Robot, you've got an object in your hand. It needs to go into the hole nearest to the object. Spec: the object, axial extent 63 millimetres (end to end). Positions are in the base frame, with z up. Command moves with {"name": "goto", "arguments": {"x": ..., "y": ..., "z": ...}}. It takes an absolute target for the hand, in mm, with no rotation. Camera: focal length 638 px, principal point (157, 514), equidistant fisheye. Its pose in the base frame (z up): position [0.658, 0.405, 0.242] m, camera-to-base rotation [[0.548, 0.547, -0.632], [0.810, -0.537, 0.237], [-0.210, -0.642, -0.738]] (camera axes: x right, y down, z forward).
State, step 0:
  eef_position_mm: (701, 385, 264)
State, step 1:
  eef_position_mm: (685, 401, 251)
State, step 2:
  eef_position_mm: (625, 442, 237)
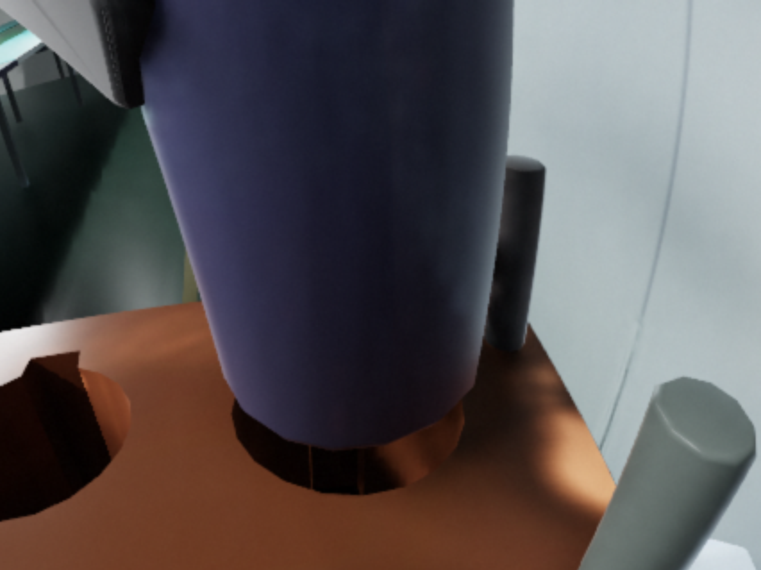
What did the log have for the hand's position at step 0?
(701, 385, 264)
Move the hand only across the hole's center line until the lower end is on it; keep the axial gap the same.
{"name": "goto", "arguments": {"x": 623, "y": 443, "z": 237}}
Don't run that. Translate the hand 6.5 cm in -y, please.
{"name": "goto", "arguments": {"x": 625, "y": 377, "z": 237}}
